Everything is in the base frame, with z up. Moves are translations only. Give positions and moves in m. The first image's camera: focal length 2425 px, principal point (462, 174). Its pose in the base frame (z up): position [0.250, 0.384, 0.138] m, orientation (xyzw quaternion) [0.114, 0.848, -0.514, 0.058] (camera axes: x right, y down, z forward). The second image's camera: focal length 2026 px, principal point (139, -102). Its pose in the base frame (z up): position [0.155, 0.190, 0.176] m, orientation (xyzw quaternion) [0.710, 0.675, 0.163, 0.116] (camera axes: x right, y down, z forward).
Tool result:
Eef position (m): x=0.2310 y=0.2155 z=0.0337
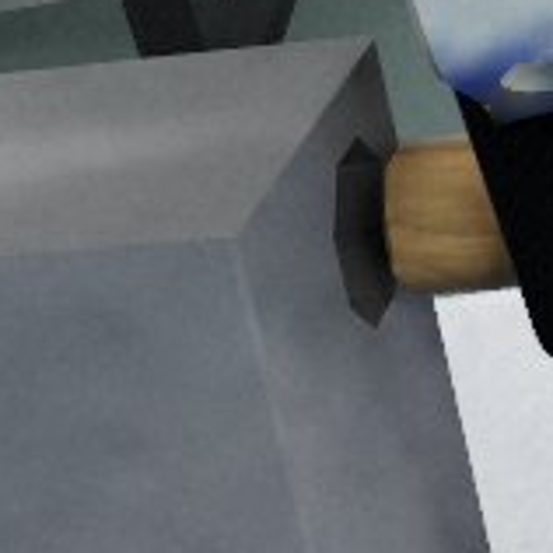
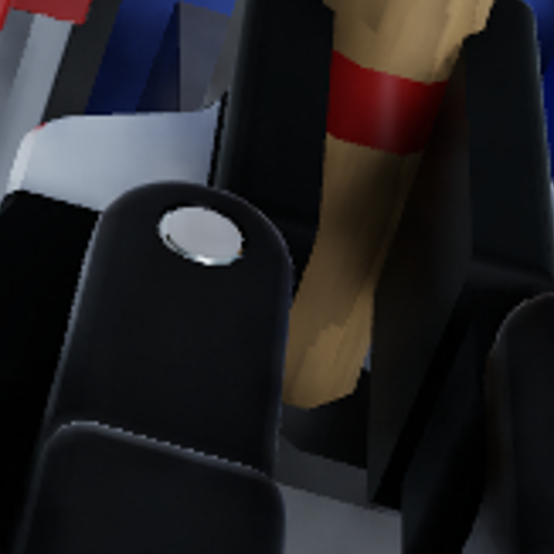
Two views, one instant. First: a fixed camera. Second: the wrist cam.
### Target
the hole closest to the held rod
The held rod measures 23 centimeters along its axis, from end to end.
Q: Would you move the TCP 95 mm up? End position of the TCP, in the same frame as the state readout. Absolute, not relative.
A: x=0.2310 y=0.2155 z=0.1287
